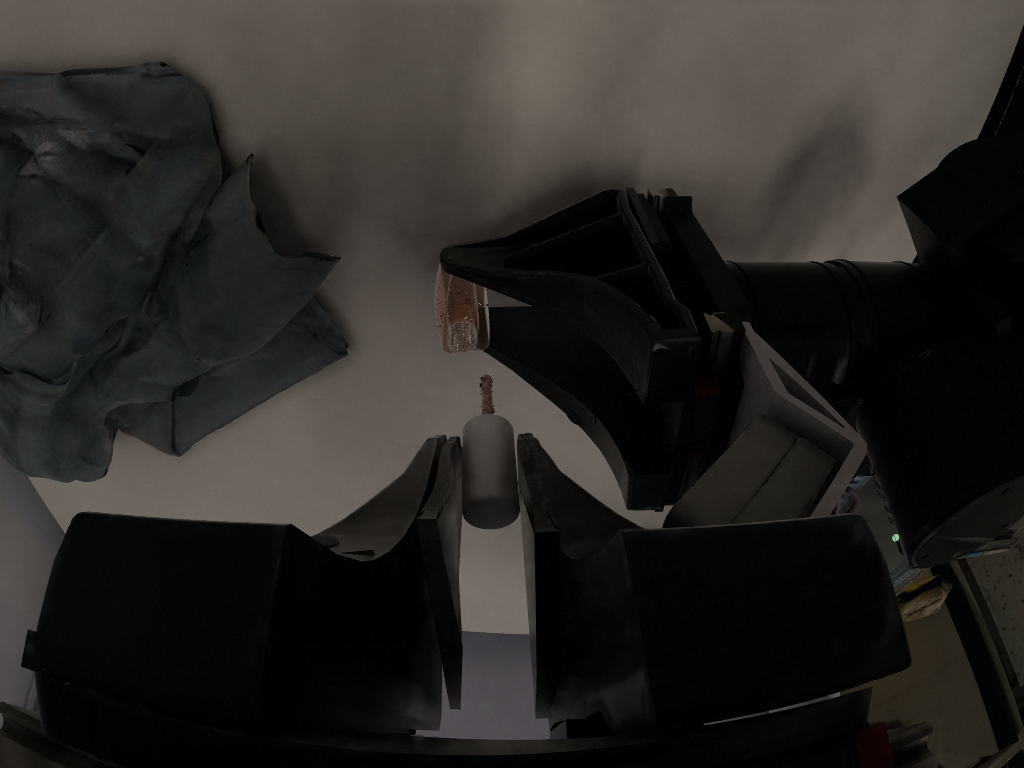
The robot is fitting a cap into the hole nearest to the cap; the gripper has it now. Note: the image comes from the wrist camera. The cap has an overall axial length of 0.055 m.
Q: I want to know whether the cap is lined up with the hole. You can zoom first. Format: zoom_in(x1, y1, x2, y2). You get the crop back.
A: zoom_in(370, 280, 580, 490)
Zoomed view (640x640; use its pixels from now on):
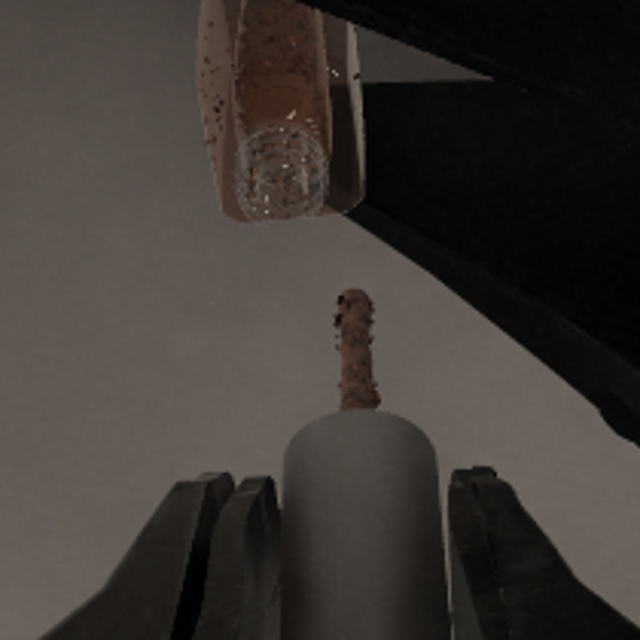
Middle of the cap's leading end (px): (353, 299)
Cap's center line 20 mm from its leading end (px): (357, 429)
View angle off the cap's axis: 40°
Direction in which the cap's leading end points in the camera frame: [-0.06, -0.64, 0.76]
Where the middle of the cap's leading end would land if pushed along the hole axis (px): (352, 145)
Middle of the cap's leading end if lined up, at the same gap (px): (273, 353)
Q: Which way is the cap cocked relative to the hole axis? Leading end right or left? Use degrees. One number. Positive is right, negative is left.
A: -1
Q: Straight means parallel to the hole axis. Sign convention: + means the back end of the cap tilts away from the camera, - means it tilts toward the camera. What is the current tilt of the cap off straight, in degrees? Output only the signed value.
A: -2
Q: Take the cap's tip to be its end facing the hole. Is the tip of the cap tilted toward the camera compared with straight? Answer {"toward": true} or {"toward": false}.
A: {"toward": false}
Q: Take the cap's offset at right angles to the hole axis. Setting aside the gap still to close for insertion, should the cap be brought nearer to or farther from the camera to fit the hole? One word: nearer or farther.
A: farther
